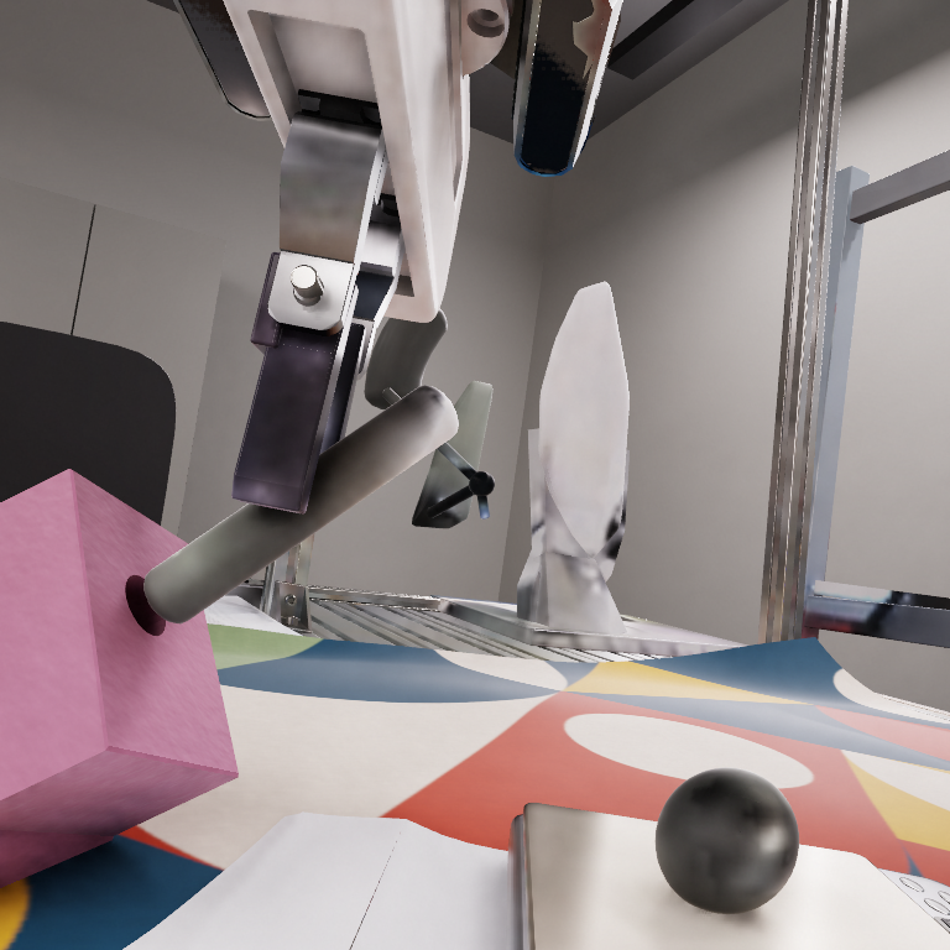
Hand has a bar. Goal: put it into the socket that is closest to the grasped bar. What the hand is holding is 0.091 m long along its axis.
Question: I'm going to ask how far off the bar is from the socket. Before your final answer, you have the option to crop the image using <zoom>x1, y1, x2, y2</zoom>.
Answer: <zoom>70, 470, 310, 710</zoom>
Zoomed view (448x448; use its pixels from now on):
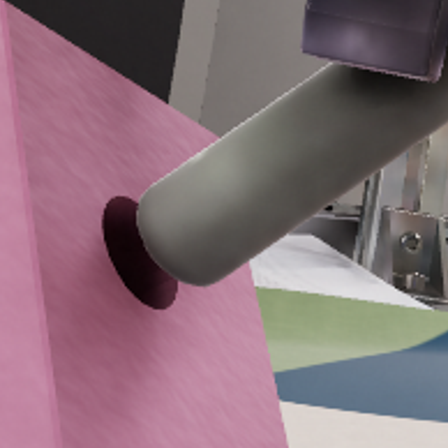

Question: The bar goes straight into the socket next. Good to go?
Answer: Not yet. Tilt the bar's tail end 9° down in the image and 8° towards the camera, pivoting on its leading end. Move the bar 1.1 mm up in the image and 3.2 mm away from the camera. Then push it straight in.

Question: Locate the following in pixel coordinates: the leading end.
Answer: (155, 254)

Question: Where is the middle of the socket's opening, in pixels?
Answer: (141, 252)

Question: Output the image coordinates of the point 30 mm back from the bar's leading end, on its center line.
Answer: (342, 126)

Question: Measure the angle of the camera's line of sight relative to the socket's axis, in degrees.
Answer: 63°

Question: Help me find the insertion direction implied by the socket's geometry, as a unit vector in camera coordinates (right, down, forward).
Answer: [-0.90, 0.43, 0.04]

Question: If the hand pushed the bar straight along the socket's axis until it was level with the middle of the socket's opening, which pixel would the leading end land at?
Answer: (134, 264)

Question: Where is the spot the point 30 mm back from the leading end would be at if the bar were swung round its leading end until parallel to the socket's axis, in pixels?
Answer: (353, 159)

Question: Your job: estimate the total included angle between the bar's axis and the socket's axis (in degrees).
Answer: 12°
